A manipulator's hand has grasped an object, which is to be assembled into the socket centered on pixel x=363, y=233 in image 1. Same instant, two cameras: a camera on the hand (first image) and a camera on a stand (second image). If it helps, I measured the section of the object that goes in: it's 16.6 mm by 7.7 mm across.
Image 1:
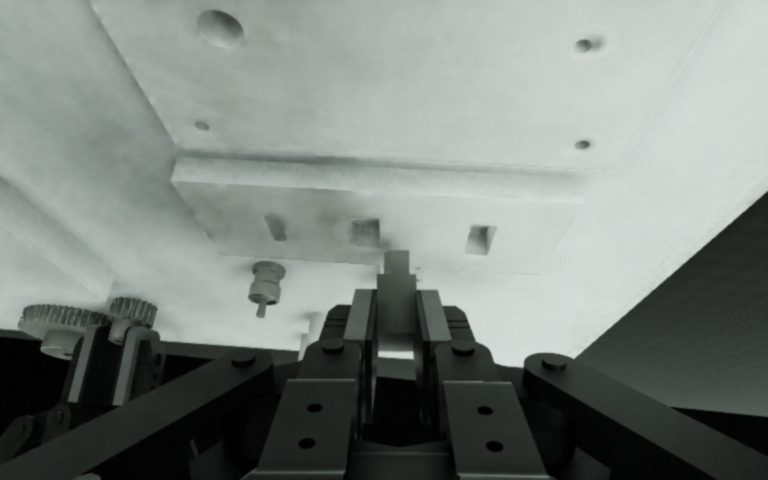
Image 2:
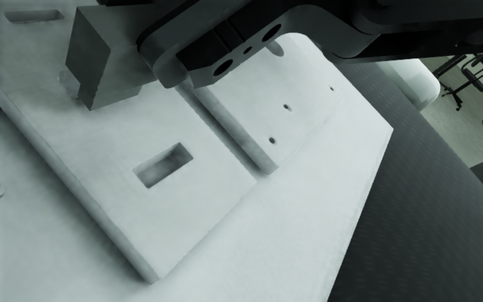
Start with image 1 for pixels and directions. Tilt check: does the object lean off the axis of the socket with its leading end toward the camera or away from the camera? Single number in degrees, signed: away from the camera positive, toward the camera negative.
0
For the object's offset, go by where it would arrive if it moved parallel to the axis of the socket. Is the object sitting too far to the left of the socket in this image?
No
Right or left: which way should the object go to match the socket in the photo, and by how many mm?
Left, 11 mm
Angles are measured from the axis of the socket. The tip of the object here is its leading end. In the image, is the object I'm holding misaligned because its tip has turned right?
No
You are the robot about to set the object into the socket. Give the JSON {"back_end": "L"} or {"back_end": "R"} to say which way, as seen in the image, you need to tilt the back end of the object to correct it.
{"back_end": "L"}
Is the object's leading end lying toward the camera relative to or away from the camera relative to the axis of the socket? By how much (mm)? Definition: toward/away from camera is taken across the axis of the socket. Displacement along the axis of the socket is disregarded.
3 mm away
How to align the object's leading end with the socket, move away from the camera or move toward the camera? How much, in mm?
3 mm toward
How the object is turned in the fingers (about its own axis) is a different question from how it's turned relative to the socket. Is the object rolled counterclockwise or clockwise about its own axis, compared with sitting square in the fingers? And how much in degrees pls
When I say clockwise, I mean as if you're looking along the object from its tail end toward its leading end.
0°
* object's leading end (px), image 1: (396, 261)
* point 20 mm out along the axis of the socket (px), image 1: (357, 291)
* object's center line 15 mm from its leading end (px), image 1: (396, 305)
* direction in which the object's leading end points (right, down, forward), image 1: [0.02, -0.90, 0.44]
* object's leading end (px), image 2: (107, 92)
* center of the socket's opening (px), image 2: (93, 77)
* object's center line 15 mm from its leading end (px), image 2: (121, 57)
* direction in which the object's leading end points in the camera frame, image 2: [-0.56, 0.47, 0.68]
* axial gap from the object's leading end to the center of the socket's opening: 7 mm
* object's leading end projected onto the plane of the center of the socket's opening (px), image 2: (103, 107)
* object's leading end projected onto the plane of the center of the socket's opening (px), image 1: (398, 241)
